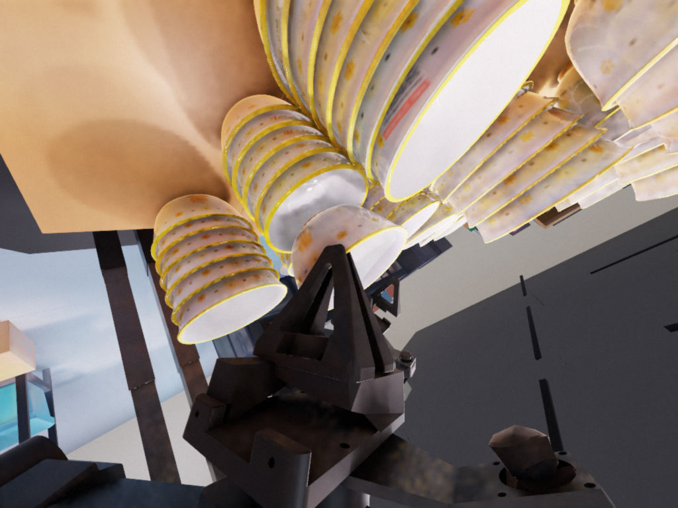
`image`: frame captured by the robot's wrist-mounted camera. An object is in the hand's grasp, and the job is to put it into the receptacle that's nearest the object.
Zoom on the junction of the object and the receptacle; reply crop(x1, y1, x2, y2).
crop(190, 70, 410, 290)
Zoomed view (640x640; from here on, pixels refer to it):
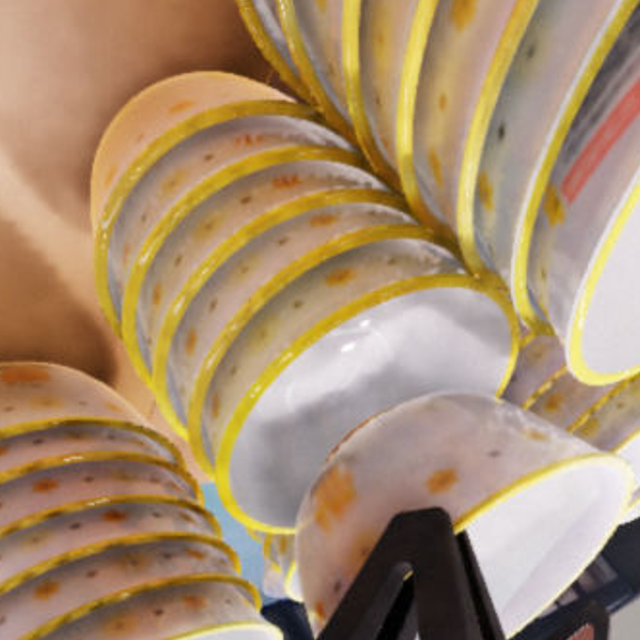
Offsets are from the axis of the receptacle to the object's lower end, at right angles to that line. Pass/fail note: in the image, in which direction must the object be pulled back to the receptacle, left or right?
Right
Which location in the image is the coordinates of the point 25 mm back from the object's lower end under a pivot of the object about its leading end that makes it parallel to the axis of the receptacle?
[421, 518]
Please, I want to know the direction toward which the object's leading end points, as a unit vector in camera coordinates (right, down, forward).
[-0.56, -0.71, 0.43]
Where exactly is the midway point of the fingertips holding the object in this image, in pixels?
[429, 518]
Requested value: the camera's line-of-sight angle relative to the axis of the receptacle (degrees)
61°
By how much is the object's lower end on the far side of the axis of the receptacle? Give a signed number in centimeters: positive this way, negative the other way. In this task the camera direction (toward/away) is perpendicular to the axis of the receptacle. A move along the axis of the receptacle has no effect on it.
+1.52
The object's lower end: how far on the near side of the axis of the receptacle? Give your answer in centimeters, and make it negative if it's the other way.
-1.52
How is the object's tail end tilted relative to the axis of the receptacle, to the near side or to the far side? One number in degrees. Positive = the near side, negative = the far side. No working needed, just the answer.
+8
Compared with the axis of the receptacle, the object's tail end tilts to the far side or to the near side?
near side
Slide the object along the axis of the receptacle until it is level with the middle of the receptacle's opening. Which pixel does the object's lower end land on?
[377, 454]
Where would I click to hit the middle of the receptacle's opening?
[382, 426]
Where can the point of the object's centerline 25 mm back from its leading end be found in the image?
[422, 512]
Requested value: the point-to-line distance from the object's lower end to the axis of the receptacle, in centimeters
1.69 cm
